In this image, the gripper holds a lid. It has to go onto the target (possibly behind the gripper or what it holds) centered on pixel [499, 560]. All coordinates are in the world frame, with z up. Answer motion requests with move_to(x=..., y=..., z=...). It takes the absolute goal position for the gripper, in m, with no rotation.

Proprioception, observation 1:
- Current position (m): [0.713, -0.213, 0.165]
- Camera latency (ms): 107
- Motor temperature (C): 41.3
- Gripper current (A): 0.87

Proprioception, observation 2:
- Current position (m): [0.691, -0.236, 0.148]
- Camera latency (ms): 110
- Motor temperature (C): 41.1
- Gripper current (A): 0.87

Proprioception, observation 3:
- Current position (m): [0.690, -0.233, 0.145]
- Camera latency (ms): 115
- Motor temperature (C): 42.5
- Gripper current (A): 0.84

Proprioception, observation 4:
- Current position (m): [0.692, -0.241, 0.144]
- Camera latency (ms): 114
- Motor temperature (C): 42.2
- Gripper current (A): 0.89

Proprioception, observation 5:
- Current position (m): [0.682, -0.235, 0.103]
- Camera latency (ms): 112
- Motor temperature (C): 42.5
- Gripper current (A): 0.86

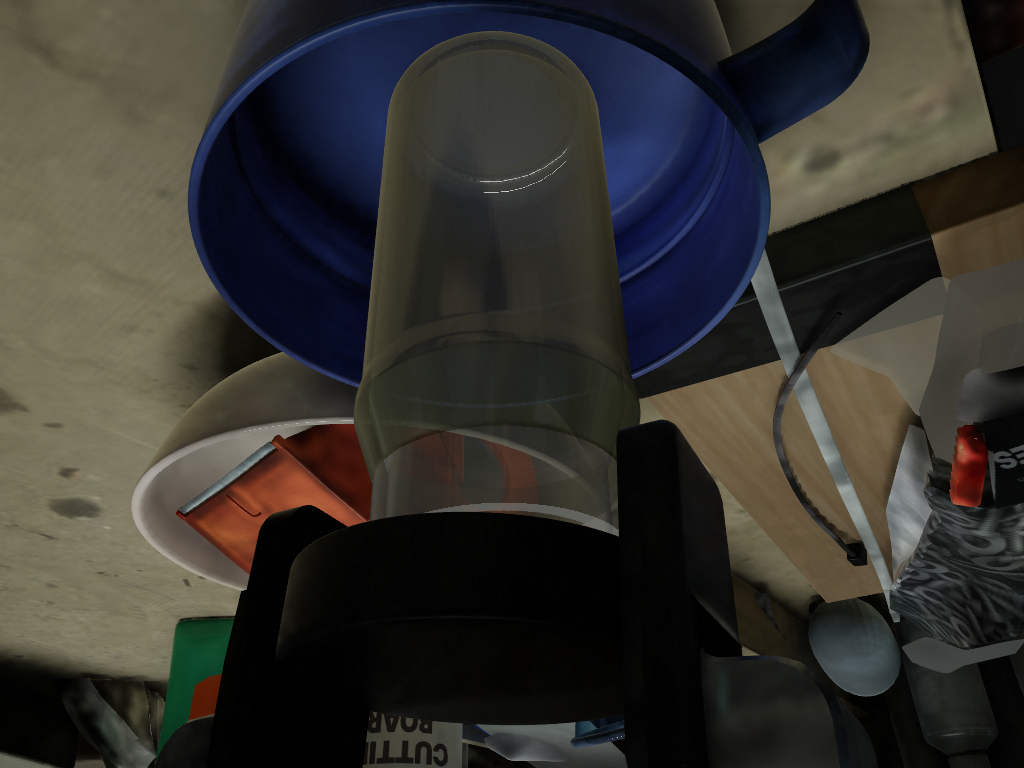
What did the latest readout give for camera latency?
112 ms
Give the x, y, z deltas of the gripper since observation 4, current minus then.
[-0.010, 0.006, -0.041]
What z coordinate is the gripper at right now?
0.103
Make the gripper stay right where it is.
move_to(x=0.682, y=-0.235, z=0.103)
